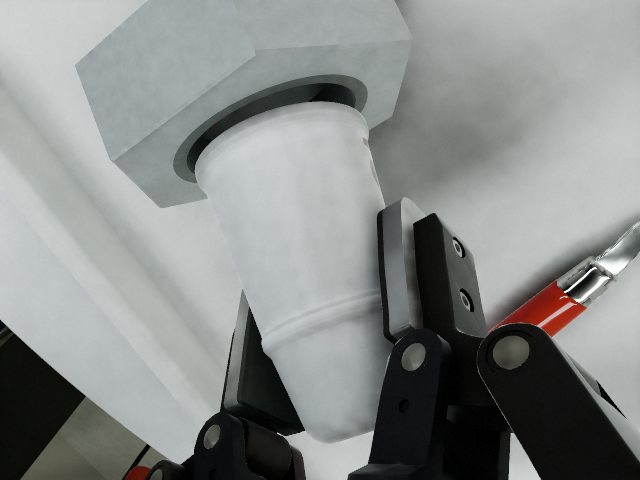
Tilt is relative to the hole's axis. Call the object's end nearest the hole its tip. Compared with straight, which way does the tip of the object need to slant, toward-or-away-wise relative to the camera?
Toward the camera
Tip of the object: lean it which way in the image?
Left
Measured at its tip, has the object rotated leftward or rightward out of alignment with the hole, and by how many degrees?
Rightward, 4.6°
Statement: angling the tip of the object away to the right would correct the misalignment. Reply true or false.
false
